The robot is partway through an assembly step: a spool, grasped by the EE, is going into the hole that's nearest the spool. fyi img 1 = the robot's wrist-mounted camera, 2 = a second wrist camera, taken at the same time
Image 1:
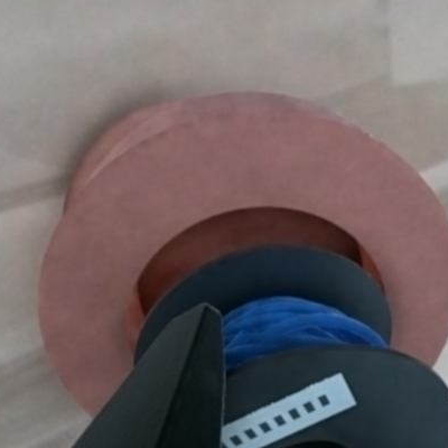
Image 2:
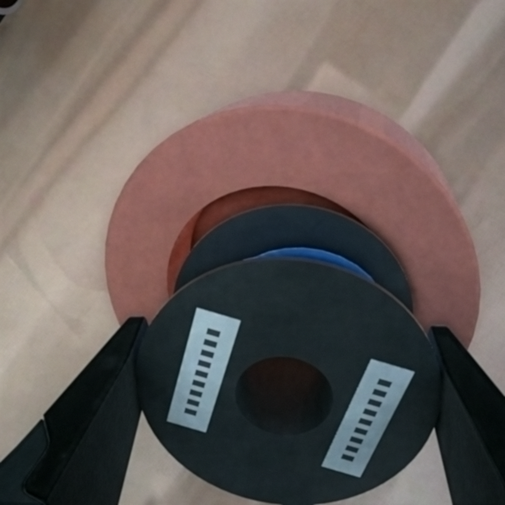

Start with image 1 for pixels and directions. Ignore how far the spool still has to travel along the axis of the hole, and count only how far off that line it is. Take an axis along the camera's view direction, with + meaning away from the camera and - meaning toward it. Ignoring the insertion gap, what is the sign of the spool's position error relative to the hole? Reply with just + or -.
+
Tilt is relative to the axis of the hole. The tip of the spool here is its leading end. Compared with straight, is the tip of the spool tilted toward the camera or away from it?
The tip is tilted 6° toward the camera.
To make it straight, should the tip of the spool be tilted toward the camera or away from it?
The tip should be tilted 6° away from the camera.
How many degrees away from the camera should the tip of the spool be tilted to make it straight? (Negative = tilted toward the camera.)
6°
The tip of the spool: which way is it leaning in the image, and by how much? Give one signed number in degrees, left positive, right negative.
4°
